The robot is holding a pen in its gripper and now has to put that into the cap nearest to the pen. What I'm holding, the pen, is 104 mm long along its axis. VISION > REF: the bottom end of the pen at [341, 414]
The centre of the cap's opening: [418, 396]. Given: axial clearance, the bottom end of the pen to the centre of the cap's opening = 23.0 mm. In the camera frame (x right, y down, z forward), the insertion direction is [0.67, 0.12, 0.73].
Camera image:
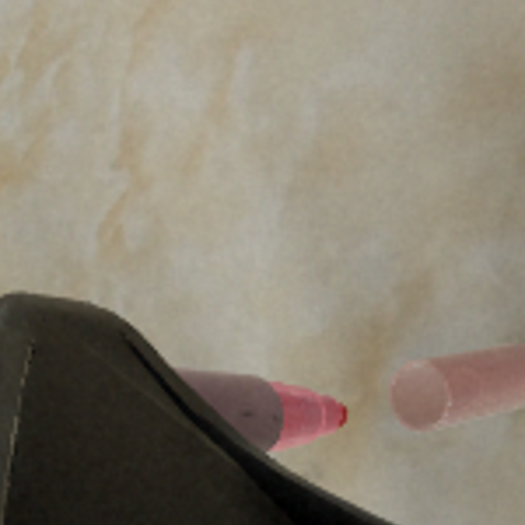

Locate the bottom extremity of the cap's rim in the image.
[424, 427]
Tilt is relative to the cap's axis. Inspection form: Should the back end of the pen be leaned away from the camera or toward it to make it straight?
The back end should be leaned 11° away from the camera.
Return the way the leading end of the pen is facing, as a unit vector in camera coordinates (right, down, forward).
[0.54, 0.24, 0.81]
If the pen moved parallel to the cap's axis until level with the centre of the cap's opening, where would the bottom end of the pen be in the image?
[422, 398]
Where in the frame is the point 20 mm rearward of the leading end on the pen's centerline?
[272, 417]
